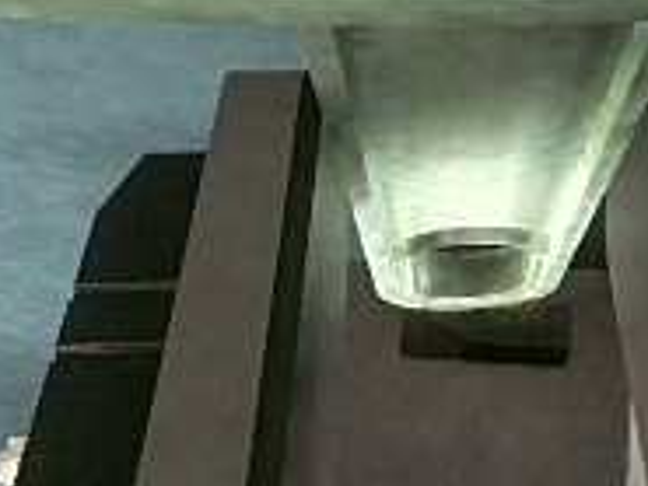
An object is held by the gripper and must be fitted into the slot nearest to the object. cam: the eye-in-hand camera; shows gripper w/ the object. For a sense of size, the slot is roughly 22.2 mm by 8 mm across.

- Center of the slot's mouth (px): (485, 330)
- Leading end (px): (466, 282)
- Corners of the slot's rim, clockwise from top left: (406, 295), (572, 303), (568, 367), (397, 357)
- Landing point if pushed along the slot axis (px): (485, 303)
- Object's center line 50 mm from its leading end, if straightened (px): (340, 145)

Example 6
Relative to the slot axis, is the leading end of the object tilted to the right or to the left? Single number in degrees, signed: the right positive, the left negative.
-12

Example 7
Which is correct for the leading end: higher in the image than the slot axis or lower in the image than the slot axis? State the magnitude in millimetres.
Higher, 3.5 mm

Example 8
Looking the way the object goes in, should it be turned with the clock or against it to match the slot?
With it
